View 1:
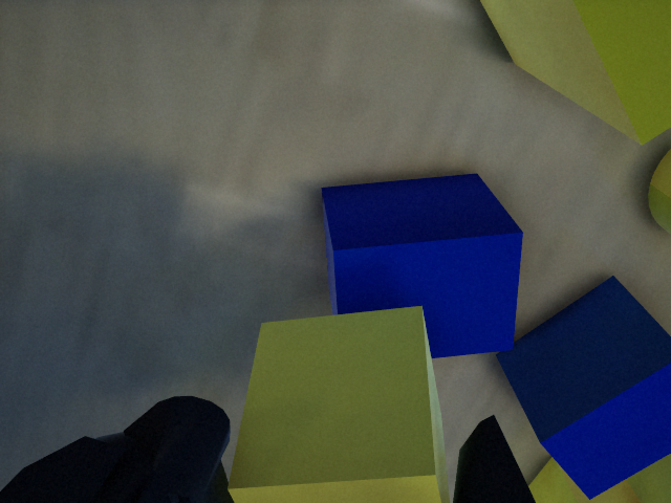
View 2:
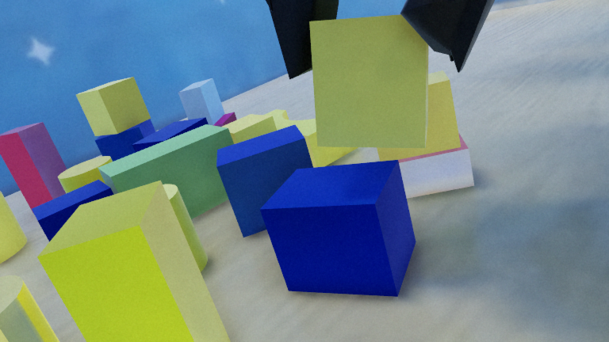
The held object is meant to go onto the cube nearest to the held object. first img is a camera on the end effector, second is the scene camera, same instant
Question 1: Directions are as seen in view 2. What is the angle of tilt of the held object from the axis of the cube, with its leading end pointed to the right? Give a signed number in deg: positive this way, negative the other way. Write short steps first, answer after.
Leading end at (376, 134)
30 mm back along its center line: (375, 23)
If it were straight, that would be at (351, 27)
The difference has a component of 24.5 px to the right
At about 3.9 px/mm, that's 24.5 / 3.9 = 6.3 mm
Its tail end leans asin(6.3 / 30) = 12° that way, so its leading end points to the left
Answer: -12
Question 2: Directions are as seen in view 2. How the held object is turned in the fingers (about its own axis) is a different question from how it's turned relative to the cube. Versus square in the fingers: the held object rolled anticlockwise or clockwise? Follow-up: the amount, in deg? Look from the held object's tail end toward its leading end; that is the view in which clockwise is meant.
Anticlockwise, 6°
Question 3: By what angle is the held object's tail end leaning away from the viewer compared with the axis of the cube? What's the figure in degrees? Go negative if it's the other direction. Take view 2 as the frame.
4
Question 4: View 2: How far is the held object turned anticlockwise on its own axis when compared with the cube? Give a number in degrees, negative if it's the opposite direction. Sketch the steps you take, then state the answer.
Across its leading end, its midline runs from (329, 134) to (426, 134)
Matched to the cube, that would run from (331, 132) to (425, 136)
So it's rolled about 9° anticlockwise
Answer: 9
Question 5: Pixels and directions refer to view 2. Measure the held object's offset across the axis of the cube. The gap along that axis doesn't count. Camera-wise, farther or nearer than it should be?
Nearer
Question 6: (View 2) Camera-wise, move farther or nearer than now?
Farther
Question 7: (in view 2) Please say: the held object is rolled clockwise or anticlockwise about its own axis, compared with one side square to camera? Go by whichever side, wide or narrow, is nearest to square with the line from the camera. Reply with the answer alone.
Clockwise
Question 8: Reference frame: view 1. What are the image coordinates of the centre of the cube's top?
(428, 303)
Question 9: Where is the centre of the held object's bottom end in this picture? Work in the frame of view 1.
(356, 371)
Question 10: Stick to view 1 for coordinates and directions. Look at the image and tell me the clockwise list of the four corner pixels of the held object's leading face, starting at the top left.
(261, 322), (422, 304), (441, 415), (301, 427)
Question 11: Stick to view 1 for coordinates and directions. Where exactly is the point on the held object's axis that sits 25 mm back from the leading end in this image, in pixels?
(349, 497)
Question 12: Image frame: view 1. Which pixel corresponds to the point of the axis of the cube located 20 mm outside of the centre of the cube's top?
(454, 368)
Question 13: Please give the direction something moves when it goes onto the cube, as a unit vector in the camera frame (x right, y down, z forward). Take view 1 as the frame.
[-0.09, -0.47, 0.88]
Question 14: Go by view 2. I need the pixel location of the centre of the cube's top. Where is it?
(330, 184)
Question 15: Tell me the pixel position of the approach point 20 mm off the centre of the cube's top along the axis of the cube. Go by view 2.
(312, 121)
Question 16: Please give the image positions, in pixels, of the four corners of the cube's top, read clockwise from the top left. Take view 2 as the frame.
(296, 169), (398, 159), (375, 204), (259, 209)
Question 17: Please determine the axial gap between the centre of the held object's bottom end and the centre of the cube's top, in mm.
12.0 mm
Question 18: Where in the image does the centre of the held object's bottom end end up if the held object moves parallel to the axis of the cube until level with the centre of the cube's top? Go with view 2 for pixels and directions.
(385, 172)
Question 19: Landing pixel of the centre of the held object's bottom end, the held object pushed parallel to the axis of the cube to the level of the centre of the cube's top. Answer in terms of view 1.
(348, 332)
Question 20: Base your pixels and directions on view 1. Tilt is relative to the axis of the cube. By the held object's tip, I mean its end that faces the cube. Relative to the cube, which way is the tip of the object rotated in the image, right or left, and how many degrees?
Right, 11 degrees
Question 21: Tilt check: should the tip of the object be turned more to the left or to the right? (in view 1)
left
